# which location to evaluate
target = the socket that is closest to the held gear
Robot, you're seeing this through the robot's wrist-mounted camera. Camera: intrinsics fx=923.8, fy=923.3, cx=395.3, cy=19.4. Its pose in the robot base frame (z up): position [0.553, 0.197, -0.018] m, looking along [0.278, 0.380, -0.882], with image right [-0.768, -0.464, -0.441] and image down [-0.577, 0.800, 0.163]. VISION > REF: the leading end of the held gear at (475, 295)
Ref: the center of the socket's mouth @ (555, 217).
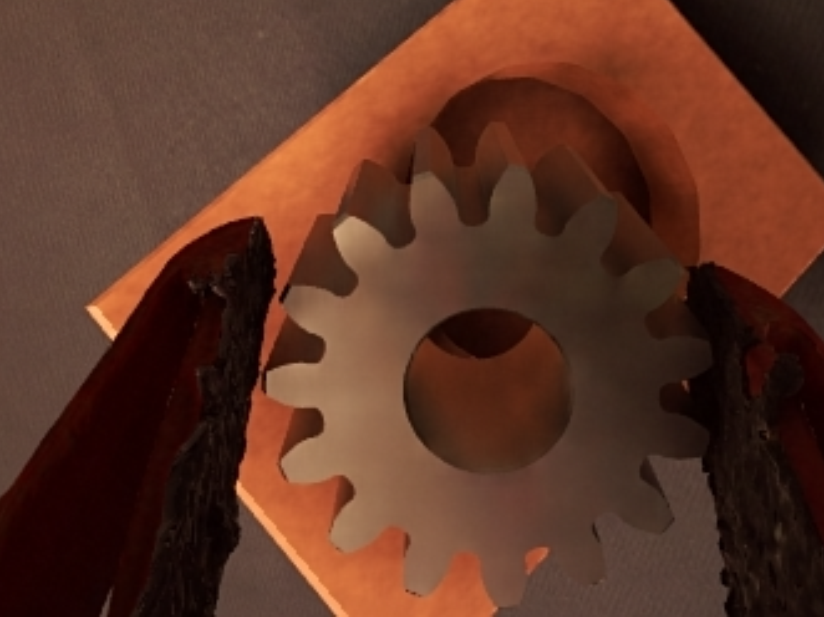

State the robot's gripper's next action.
Tilt the held gear's rear end 17° up in the image and 11° away from the camera, pivoting on its leading end. Move the held gear 1.1 cm up in the image and 1.3 cm away from the camera. Then slide it straight in.

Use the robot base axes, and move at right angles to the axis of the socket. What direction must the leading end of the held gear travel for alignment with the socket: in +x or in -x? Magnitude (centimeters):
-x, 0.5 cm

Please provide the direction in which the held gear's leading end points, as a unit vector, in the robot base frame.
[0.28, 0.32, -0.91]

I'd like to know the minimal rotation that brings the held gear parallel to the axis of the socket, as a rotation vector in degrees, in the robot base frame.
[19, -3, 5]

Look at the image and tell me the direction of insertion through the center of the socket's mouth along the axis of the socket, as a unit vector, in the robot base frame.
[0.29, 0.61, -0.73]
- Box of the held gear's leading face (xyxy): [301, 122, 652, 467]
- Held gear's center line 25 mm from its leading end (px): (488, 390)
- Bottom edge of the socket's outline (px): (540, 384)
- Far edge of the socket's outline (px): (701, 237)
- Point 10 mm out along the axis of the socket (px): (583, 217)
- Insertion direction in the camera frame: [-0.19, 0.20, 0.96]
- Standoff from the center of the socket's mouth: 1.1 cm
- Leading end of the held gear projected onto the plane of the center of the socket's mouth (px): (451, 288)
